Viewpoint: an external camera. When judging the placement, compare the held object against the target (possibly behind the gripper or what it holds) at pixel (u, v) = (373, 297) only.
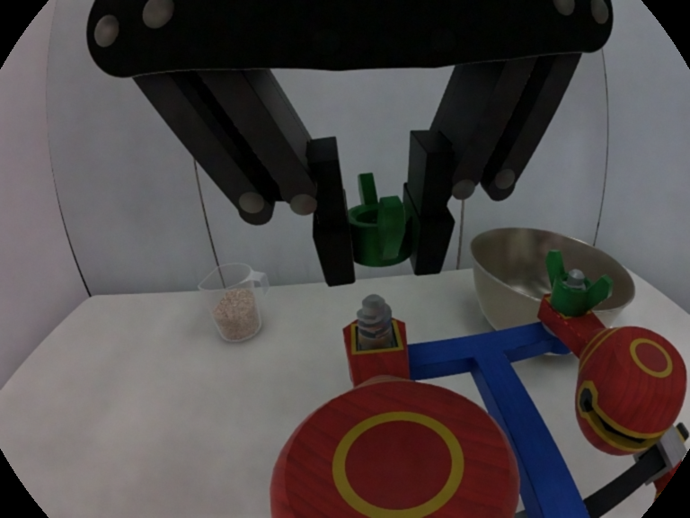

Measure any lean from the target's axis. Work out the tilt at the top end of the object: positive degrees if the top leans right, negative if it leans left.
-2°
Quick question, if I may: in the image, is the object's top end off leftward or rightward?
It is off 2° leftward.
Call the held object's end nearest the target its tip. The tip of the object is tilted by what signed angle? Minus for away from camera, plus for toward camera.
-5°
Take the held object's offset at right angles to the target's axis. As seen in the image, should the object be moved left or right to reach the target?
Left
